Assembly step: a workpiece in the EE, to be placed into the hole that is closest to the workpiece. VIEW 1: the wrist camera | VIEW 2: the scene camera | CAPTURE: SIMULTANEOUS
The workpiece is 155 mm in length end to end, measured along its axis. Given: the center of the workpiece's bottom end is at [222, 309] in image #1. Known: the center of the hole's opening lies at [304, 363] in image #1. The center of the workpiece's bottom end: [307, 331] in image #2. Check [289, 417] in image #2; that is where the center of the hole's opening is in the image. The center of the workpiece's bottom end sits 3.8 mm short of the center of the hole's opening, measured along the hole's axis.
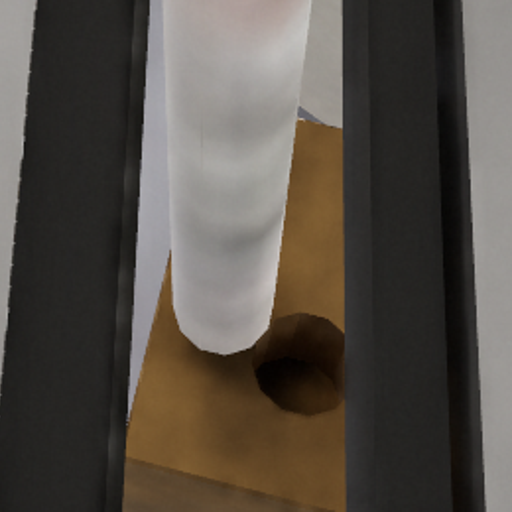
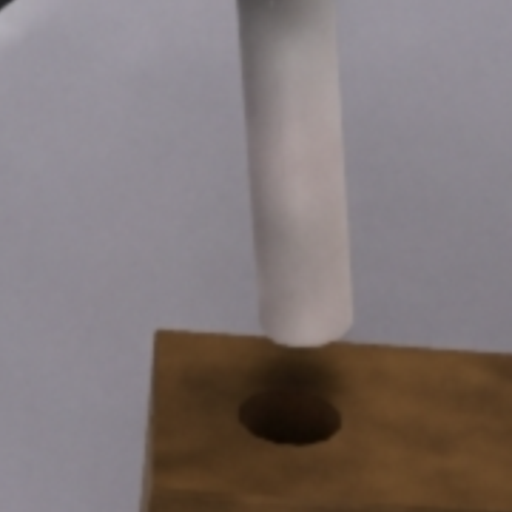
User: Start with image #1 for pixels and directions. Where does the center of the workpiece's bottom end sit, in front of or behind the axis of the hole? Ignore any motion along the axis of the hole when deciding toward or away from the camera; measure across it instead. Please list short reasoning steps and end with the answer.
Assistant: Image #1: bottom at [222, 309], hole at [304, 363]
Image #2: bottom at [307, 331], hole at [289, 417]
Let g be the gap along the axis, d the offset away from image #1's camera, and s the offset to the right in image #1
s ≈ -7.5 mm
In image #1 it looks 1.7 mm out along the axis: 0.37 g + 0.93 d + 0.05 s = 1.7
In image #2 it looks 7.2 mm out along the axis: 0.85 g - 0.53 s = 7.2
Solving: g = 3.8 mm, d = 0.7 mm
=> behind

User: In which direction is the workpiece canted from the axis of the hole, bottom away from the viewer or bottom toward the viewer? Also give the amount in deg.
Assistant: away, 9 deg

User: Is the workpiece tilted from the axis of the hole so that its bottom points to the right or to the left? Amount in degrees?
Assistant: right, 2 deg

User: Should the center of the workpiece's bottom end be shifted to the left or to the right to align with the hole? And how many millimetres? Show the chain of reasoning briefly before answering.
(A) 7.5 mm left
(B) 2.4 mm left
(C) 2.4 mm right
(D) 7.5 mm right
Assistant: Bottom at [222, 309], hole at [304, 363]
Gap along the axis ≈ 3.8 mm
Pushed straight in, it lands at [218, 327]
Its miss has a component of 92.9 px to the left
Scale that way ≈ 12.39 px/mm
Offset = 92.9 / 12.39 = 7.5 mm
=> D
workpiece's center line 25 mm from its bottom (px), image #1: [227, 218]
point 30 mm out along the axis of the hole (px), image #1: [357, 207]
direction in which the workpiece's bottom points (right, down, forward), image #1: [0.02, 0.48, 0.87]
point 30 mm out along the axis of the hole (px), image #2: [323, 93]
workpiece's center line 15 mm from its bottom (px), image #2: [296, 169]
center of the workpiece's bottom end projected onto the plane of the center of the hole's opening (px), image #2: [303, 370]

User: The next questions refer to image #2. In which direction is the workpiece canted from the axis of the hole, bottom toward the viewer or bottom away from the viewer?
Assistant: toward
